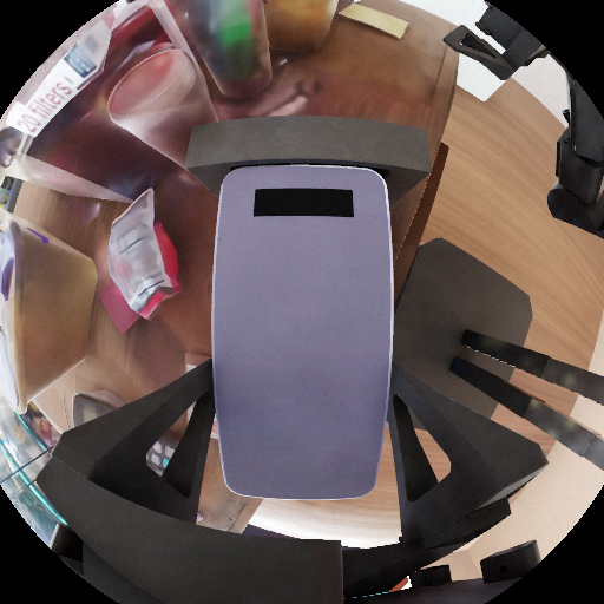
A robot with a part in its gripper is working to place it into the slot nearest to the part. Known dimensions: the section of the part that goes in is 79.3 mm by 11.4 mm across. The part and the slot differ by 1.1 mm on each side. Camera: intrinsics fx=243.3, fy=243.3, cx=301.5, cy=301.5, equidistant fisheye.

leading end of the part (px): [304, 169]
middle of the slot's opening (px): [310, 169]
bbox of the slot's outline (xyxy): [228, 166, 393, 180]
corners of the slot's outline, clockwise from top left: [228, 166], [393, 169], [385, 180], [235, 177]
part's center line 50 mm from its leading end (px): [302, 268]
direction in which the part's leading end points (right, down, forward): [0.01, -1.00, 0.03]
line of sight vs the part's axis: 57 degrees
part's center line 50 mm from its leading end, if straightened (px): [302, 269]
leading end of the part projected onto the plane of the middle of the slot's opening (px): [304, 166]
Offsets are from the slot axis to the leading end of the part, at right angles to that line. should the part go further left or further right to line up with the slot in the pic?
further right
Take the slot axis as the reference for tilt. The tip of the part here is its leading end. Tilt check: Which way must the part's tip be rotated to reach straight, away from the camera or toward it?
The tip must be rotated 6° toward the camera.
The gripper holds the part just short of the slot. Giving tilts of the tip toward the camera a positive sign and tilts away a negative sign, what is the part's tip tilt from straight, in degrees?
-6°
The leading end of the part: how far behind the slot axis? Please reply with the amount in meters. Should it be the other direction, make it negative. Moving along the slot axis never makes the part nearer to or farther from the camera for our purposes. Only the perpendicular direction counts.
-0.0035
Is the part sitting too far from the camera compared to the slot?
No
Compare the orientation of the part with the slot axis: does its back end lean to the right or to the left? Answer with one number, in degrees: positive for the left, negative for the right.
0
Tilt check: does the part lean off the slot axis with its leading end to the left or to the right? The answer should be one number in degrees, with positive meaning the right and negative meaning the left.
0
